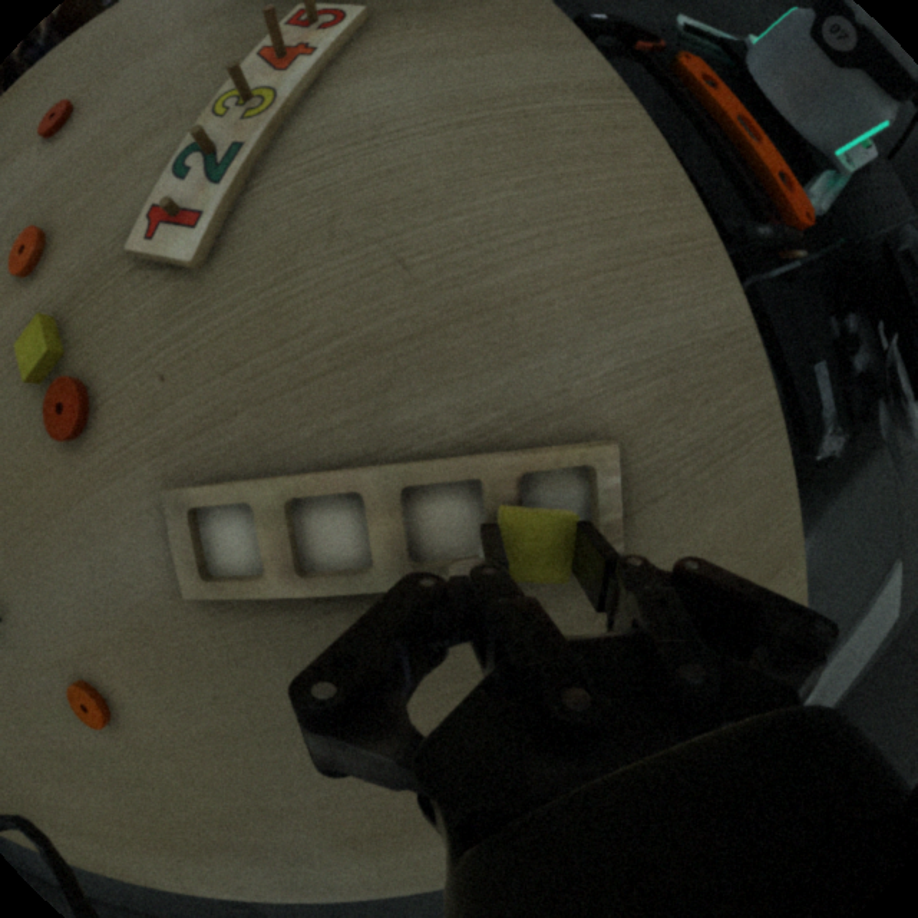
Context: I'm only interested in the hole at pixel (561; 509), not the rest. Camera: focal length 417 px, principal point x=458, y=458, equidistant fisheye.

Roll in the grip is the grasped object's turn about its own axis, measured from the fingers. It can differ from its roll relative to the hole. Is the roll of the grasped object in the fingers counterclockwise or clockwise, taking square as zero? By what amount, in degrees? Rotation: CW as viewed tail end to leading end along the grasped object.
clockwise, 6 degrees
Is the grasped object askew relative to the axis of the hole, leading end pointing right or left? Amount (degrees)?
right, 3 degrees
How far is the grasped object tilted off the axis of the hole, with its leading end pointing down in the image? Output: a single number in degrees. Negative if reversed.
-3
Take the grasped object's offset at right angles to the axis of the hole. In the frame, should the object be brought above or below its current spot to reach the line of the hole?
Above
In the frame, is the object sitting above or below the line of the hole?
Below
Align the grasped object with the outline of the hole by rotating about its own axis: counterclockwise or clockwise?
counterclockwise
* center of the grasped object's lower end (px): x=531, y=541
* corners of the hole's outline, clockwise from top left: x=519, y=473, x=596, y=463, x=600, y=542, x=525, y=555
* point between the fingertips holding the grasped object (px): x=534, y=542
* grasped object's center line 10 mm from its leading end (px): x=537, y=548
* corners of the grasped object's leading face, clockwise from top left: x=498, y=504, x=572, y=509, x=562, y=575, x=490, y=572
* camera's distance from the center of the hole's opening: 18.4 cm
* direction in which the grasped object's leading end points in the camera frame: [-0.04, -0.10, 0.99]
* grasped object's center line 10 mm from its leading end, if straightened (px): x=538, y=547
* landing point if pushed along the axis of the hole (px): x=528, y=538
